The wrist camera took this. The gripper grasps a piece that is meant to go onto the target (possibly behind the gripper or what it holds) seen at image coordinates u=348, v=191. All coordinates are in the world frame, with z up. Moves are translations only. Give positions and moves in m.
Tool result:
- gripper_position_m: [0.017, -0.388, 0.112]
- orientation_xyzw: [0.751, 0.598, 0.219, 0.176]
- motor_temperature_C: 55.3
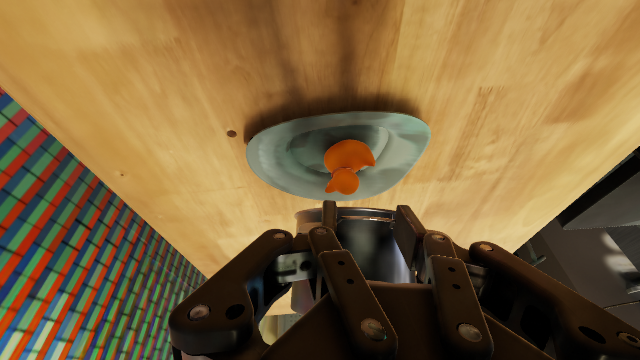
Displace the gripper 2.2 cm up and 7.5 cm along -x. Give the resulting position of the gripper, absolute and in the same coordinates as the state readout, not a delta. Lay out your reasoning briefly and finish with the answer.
Now at [0.017, -0.388, 0.112]
Move by [-0.075, 0.000, 0.022]
x: 0.017 - 0.075 = -0.058
y: -0.388 + 0.000 = -0.388
z: 0.112 + 0.022 = 0.134
Answer: [-0.058, -0.388, 0.134]
